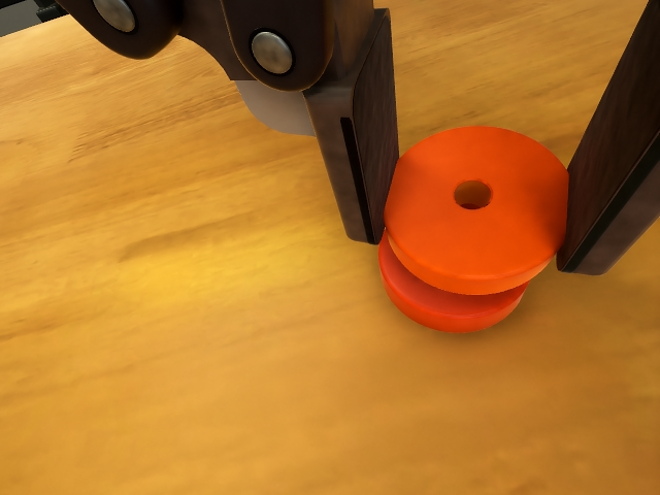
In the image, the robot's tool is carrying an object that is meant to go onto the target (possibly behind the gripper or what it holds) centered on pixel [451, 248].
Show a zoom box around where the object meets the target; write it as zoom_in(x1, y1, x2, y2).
zoom_in(280, 70, 650, 440)
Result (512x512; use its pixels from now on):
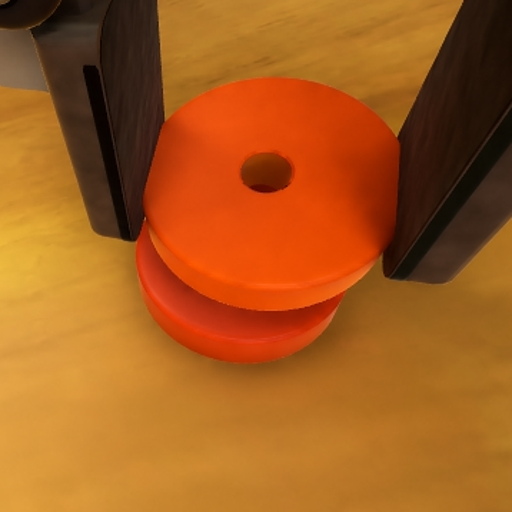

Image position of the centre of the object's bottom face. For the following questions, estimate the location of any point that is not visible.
(259, 204)

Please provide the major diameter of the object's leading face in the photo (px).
244 px

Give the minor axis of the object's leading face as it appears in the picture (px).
198 px

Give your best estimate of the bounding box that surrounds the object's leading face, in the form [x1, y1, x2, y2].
[146, 114, 388, 312]

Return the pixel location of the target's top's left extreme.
(136, 232)

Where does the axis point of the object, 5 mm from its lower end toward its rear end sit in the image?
(262, 187)

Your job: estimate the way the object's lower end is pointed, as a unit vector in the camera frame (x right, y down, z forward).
[0.24, 0.43, 0.87]

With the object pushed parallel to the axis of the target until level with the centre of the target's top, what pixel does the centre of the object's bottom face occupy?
(253, 241)

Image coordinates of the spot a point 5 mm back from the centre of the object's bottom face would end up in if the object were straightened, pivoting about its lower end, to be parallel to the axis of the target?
(263, 183)

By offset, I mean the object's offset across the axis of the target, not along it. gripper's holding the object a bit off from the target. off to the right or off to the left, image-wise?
to the right

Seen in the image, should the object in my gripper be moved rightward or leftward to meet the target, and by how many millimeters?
Leftward, 2 mm

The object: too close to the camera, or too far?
Too far

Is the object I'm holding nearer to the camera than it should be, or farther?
It's farther than it should be.

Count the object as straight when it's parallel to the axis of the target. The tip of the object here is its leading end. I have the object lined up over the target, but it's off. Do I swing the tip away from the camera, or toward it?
Toward the camera.

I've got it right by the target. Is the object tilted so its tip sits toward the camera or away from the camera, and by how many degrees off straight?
Tip away from the camera, 9°

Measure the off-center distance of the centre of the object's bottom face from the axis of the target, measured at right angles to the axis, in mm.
3 mm
